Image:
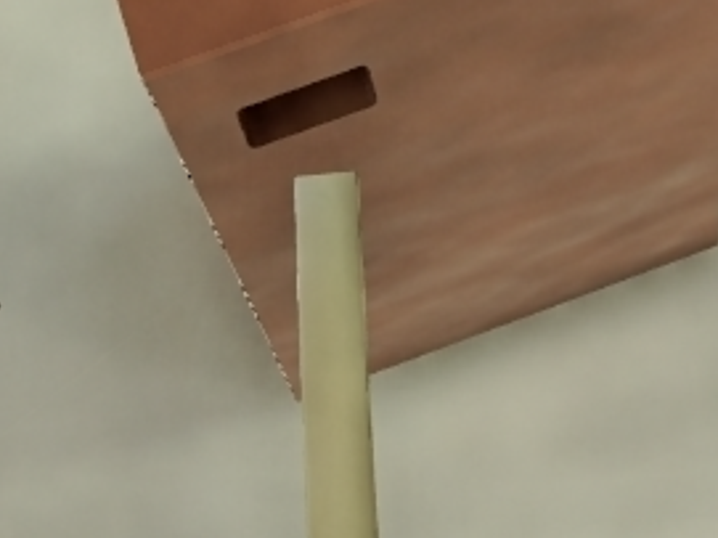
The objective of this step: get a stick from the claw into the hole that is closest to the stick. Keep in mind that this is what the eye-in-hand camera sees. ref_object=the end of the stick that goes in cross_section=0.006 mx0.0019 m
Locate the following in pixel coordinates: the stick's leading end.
(326, 177)
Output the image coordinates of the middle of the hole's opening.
(308, 107)
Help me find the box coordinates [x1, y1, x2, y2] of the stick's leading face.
[292, 167, 359, 186]
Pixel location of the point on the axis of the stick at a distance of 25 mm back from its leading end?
(355, 474)
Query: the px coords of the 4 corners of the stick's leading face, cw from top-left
(292, 177), (356, 167), (359, 177), (296, 186)
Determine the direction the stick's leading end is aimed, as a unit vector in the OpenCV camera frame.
[-0.12, -0.83, 0.54]
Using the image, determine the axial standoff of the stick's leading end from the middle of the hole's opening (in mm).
5.6 mm
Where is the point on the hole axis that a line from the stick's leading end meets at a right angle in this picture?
(328, 164)
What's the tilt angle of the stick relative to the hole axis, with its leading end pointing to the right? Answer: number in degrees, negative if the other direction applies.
12
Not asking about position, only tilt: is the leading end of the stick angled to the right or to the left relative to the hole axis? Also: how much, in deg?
Right, 12°
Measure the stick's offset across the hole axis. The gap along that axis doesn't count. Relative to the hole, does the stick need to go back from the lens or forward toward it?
Forward toward the lens, 2.2 mm.
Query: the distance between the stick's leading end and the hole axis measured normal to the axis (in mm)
2.2 mm
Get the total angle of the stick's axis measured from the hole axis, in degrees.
12°
